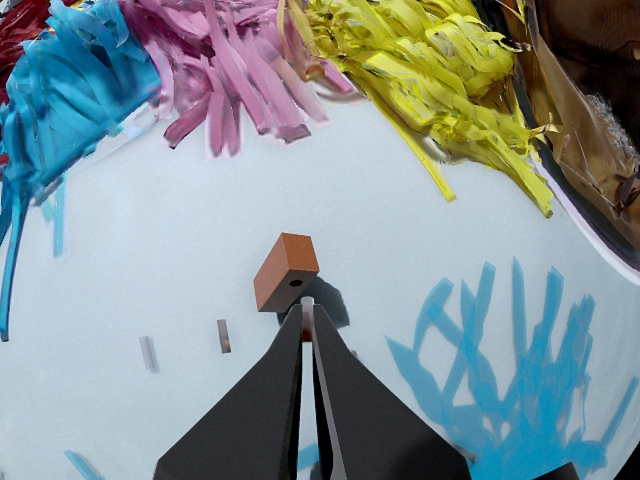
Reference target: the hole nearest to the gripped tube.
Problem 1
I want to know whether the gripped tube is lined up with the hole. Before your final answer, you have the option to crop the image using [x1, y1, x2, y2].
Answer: [240, 260, 340, 360]
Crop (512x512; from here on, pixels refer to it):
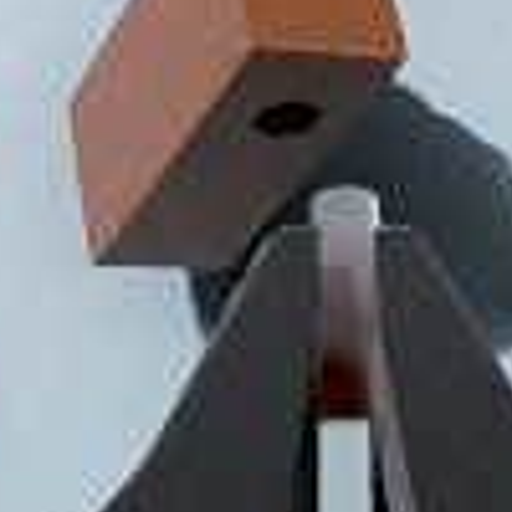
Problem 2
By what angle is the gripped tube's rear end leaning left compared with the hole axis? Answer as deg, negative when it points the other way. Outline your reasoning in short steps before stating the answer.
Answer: Leading end at x=345, y=200
10 mm back along its center line: x=345, y=326
If it were straight, that would be at x=375, y=323
The difference has a component of 29.9 px left
At about 14.13 px/mm, that's 29.9 / 14.13 = 2.1 mm
Its rear end leans asin(2.1 / 10) = 12° that way, so its leading end points right
Answer: +12
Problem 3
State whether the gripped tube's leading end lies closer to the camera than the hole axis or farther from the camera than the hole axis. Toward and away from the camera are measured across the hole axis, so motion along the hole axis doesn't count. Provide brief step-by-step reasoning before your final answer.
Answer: Leading end at x=345, y=200, hole at x=286, y=119
Gap along the axis ≈ 4.9 mm
Pushed straight in, it lands at x=331, y=142
Its miss has a component of 32.8 px farther from the camera
Scale that way ≈ 6.28 px/mm
Offset = 32.8 / 6.28 = 5.2 mm
Answer: Farther
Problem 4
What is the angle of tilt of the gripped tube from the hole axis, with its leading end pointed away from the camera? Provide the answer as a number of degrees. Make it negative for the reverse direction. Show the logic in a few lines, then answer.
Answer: If it were straight, the gripped tube would be seen about 65° from end-on
It's seen about 65° from end-on
Its rear end leans 65 - 65 = 0°
Answer: 0
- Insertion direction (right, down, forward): [-0.23, -0.79, 0.57]
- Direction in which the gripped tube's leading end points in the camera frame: [-0.02, -0.81, 0.59]
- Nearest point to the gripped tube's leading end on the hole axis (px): x=300, y=178
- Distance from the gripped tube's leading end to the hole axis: 5.9 mm
